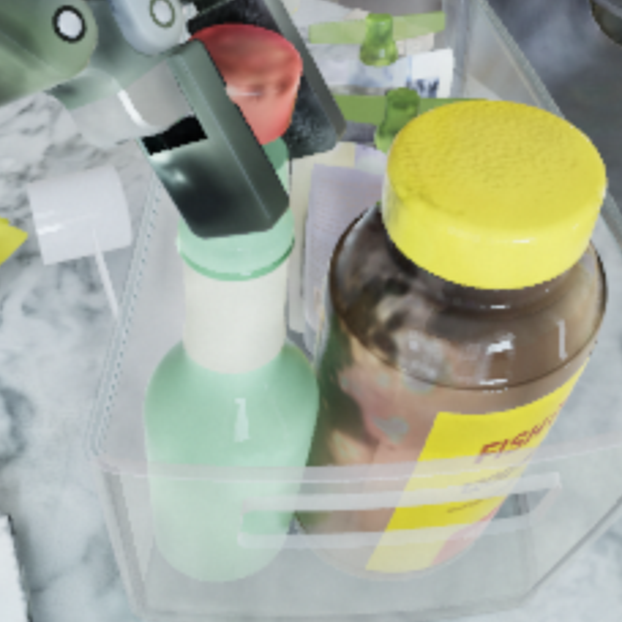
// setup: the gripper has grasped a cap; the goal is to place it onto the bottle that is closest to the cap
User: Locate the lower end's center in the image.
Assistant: (233, 109)
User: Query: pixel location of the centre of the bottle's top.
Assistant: (235, 152)
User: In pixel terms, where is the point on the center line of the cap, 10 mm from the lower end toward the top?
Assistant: (239, 67)
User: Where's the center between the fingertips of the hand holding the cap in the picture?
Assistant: (273, 187)
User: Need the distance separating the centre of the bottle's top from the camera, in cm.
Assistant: 14.7 cm
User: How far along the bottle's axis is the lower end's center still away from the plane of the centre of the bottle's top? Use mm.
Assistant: 10 mm
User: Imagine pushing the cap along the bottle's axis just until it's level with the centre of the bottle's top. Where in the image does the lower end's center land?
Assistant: (234, 151)
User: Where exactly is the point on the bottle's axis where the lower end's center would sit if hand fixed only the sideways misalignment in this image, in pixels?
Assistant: (233, 109)
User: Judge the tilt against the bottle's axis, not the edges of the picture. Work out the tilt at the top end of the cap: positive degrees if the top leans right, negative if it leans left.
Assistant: +8°
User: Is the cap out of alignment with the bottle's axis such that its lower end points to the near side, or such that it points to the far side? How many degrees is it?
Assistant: 5° to the far side
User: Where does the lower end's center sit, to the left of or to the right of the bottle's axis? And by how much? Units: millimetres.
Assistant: 0 mm
